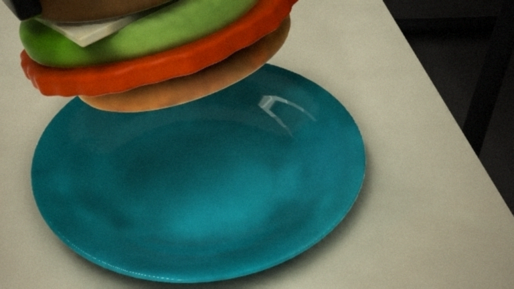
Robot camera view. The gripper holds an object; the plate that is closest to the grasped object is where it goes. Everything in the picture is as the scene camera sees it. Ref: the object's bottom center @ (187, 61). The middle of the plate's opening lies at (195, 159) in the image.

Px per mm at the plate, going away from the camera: 2.1
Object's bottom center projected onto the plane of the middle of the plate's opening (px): (191, 161)
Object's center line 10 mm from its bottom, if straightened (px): (185, 30)
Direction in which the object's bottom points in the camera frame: [0.30, 0.85, 0.44]
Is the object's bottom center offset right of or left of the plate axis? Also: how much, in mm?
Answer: Left, 1.1 mm
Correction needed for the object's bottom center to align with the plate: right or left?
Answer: Right
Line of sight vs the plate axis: 51°
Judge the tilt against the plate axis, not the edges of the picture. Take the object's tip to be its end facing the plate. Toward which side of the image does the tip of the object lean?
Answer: Right
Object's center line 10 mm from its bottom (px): (174, 29)
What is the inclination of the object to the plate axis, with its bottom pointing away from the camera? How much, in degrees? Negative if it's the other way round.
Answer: -12
